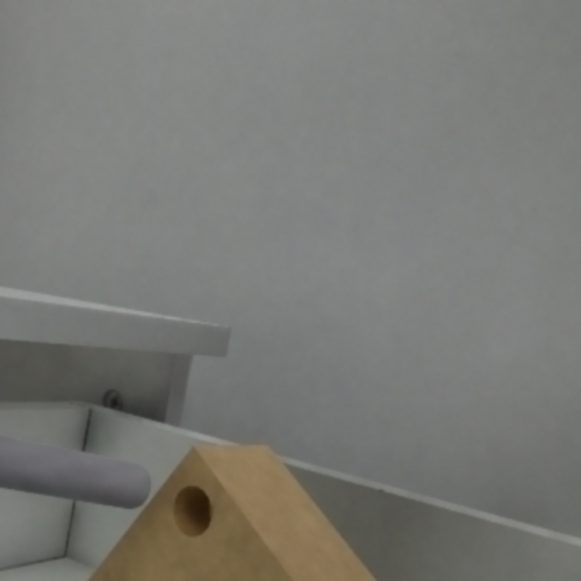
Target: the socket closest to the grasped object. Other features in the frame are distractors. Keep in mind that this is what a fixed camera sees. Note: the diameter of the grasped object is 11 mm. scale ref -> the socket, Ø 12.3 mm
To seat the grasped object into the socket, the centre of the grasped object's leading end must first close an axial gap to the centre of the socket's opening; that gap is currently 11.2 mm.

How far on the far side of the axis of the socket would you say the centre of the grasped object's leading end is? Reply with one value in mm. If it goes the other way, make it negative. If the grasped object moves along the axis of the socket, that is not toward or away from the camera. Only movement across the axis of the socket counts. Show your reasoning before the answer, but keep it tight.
Leading end at (139, 487), socket at (192, 511)
Gap along the axis ≈ 11.2 mm
Pushed straight in, it lands at (171, 486)
Its miss has a component of 19.8 px further from the camera
Scale that way ≈ 3.07 px/mm
Offset = 19.8 / 3.07 = 6.4 mm
Answer: +6.4
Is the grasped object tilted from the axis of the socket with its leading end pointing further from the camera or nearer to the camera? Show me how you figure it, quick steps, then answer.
Leading end at (139, 487)
30 mm back along its center line: (35, 468)
If it were straight, that would be at (41, 490)
The difference has a component of 7.0 px further from the camera
At about 2.89 px/mm, that's 7.0 / 2.89 = 2.4 mm
Its tail end leans asin(2.4 / 30) = 5° that way, so its leading end points nearer to the camera
Answer: Nearer
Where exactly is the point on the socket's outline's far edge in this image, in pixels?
(172, 511)
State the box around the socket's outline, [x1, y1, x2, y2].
[173, 485, 211, 537]
